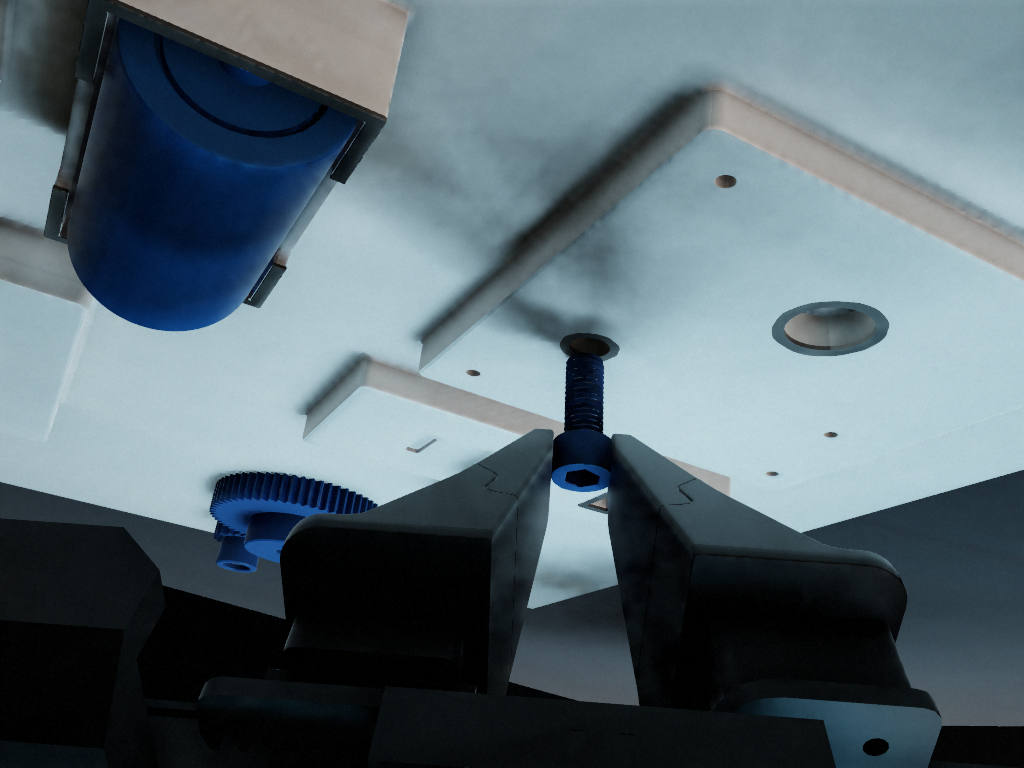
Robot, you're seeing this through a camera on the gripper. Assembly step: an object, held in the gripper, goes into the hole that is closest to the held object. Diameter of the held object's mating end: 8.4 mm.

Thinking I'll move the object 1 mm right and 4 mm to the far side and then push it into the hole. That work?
Not yet. That move goes the wrong way. Tilt the object's rear end 3° left and 7° to the far side, pivoting on its leading end. Shift the object 1 mm right and 4 mm to the near side. Then slide it straight in.
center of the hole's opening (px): (589, 347)
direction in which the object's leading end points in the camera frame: [0.06, -0.84, 0.53]
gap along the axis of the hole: 2 mm
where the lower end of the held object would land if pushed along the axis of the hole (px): (585, 355)
